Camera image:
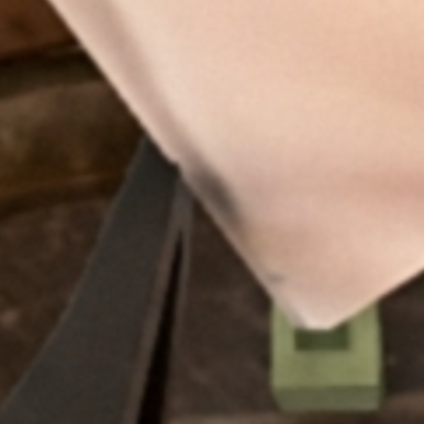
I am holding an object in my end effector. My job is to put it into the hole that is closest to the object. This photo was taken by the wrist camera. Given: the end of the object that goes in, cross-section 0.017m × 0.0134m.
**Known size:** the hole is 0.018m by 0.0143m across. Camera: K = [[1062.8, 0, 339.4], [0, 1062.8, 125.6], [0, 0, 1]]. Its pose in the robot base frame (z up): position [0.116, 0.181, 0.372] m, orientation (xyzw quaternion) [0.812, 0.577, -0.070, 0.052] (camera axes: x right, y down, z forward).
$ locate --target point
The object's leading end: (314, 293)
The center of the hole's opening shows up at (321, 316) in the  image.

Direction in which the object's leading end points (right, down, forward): [-0.06, 0.30, 0.95]
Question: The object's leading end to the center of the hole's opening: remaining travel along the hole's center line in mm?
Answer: Unclear from nearly end-on: roughly 18 to 48 mm. A look from the side would help.
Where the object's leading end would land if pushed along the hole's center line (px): (318, 317)
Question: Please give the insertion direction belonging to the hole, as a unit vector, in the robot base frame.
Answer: [0.32, -0.26, -0.91]
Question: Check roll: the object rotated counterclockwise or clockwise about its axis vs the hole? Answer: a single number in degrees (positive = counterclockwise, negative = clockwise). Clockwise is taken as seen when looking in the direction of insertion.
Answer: -3.2
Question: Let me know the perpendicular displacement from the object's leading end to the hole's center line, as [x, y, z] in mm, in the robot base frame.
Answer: [-0.1, 0.7, -0.2]
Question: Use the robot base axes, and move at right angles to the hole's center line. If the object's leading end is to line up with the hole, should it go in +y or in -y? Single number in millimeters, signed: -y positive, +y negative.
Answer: -0.7
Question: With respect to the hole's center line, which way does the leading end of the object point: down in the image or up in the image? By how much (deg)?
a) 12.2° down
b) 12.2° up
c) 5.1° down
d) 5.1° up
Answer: d
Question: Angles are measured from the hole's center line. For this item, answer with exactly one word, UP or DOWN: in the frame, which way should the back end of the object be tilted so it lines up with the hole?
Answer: UP
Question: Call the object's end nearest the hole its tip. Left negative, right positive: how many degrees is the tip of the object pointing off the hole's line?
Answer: -4.7°
